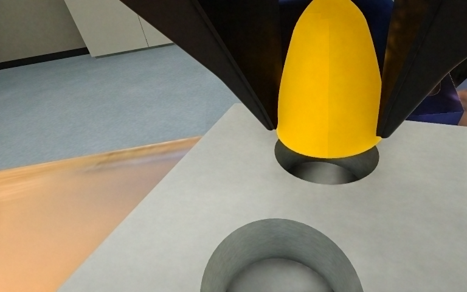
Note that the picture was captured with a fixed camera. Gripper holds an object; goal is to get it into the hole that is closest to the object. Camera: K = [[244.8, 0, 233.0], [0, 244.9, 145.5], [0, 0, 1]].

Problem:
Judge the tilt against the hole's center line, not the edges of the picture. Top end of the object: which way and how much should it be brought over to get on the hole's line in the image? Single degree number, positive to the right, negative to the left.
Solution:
4°

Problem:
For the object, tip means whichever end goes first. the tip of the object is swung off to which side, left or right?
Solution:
right

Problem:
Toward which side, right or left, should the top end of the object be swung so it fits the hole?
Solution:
right
